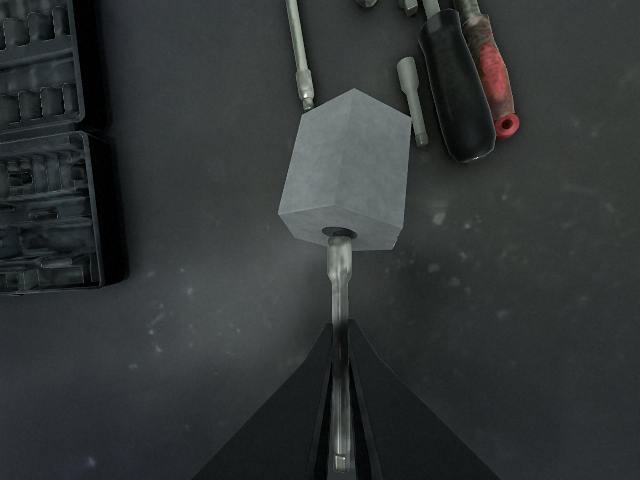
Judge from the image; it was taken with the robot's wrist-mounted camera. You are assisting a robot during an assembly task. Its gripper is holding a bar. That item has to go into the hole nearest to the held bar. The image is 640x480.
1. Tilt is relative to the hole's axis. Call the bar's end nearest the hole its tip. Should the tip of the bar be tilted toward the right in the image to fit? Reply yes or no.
yes
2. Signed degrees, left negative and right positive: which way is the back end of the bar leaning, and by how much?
+10°
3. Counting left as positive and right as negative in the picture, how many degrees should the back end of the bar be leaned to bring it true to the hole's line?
10°
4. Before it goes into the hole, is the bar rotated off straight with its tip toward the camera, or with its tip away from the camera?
It's rotated with its tip toward the camera.
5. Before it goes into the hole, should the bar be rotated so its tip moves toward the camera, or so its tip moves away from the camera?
It should be rotated so its tip moves away from the camera.
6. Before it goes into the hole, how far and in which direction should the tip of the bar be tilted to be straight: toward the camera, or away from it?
10° away from the camera
